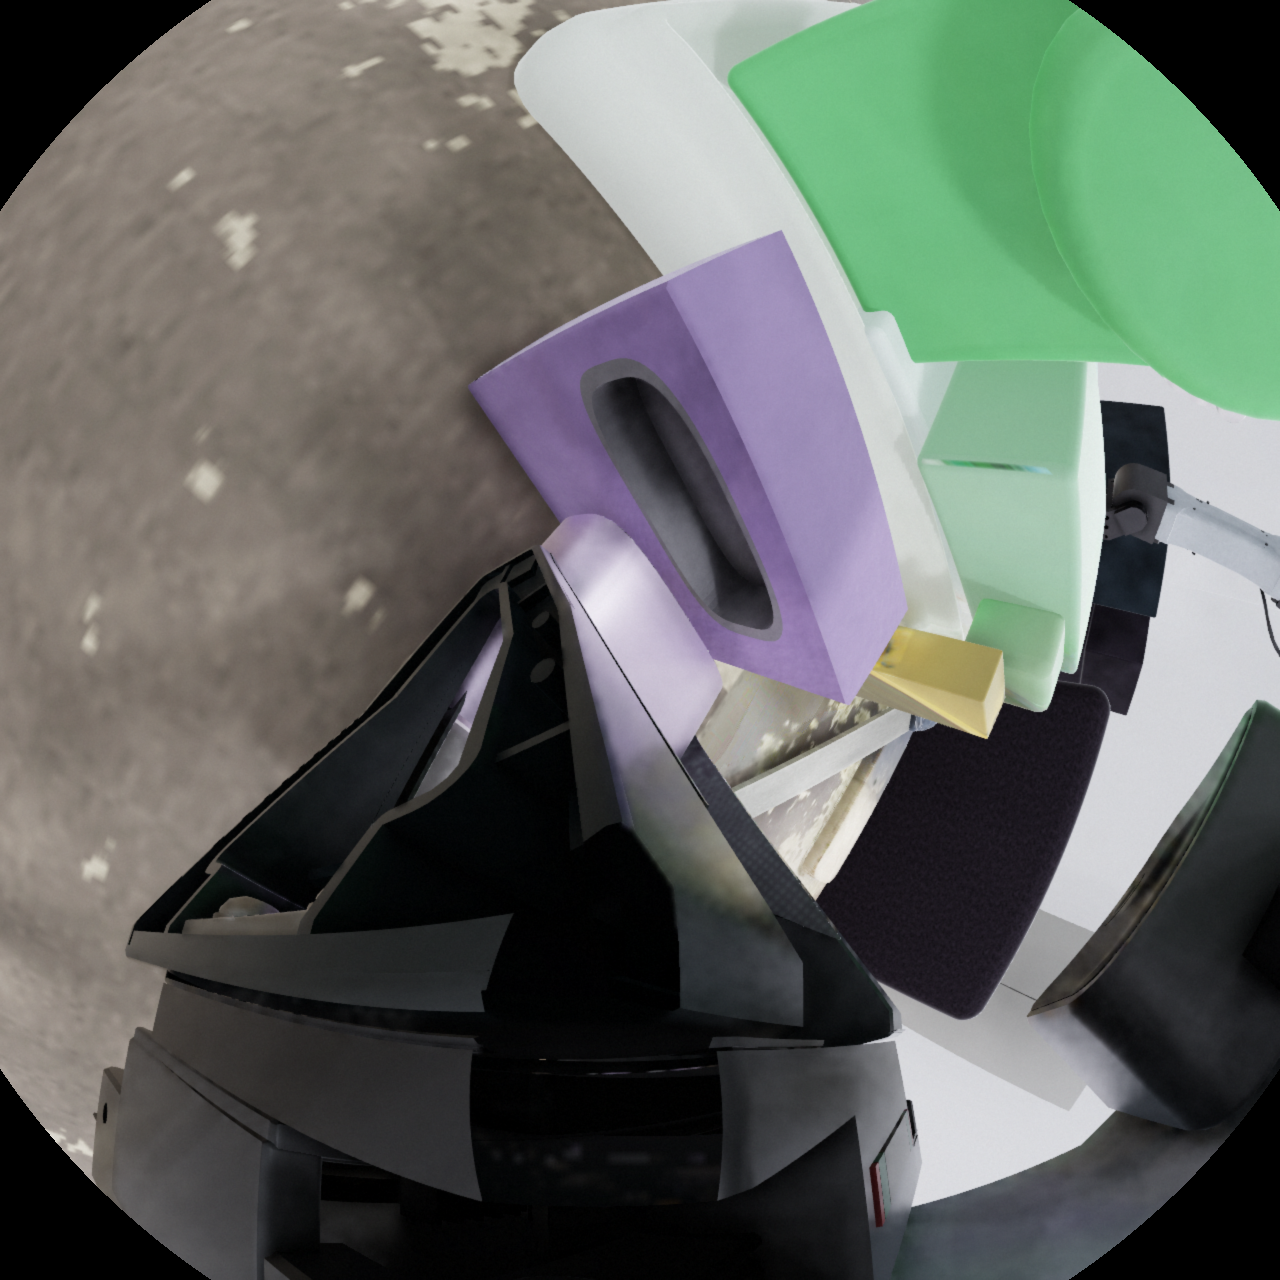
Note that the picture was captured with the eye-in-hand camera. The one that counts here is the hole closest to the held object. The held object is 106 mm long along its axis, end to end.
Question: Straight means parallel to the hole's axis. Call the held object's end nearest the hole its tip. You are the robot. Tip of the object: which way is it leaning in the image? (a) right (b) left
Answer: b

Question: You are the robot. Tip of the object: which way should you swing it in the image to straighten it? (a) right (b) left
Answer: a

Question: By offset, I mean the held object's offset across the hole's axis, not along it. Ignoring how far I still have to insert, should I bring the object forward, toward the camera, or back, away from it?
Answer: I should bring it forward.

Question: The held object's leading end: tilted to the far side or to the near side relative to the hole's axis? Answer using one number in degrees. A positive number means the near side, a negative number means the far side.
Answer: -6.9

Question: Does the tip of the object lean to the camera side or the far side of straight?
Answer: It leans to the far side, by 6.9°.

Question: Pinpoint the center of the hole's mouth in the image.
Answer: (688, 517)

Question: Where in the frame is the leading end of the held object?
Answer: (652, 607)

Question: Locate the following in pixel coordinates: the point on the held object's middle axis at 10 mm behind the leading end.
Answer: (627, 642)

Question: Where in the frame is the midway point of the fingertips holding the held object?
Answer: (603, 670)

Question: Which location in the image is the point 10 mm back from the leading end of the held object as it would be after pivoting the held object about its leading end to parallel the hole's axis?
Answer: (621, 640)

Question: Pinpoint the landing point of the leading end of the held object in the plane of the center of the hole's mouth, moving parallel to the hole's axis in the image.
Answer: (678, 579)

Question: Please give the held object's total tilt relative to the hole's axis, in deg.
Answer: 9.7°
